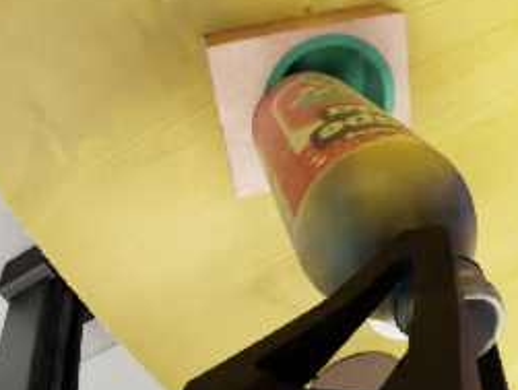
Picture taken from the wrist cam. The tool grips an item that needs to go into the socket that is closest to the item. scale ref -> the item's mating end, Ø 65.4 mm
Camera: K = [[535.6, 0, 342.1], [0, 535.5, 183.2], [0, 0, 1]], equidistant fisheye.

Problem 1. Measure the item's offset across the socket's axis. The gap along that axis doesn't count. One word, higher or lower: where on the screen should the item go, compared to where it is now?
higher

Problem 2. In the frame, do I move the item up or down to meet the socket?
up

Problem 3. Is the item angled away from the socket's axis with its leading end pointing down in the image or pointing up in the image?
down

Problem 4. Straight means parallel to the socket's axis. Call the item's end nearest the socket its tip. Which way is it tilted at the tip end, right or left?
right

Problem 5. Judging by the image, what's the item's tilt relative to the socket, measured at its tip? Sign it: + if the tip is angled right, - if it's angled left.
2.8°
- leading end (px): [307, 126]
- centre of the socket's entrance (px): [331, 101]
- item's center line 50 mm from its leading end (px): [328, 153]
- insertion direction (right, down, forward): [-0.32, -0.44, 0.84]
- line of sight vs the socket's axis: 25.4°
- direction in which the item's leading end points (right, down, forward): [-0.27, -0.37, 0.89]

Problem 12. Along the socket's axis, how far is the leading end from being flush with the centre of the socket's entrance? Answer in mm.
Hard to tell at this size: about 0 to 31 mm. A closer look would settle it.
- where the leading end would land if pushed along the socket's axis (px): [305, 123]
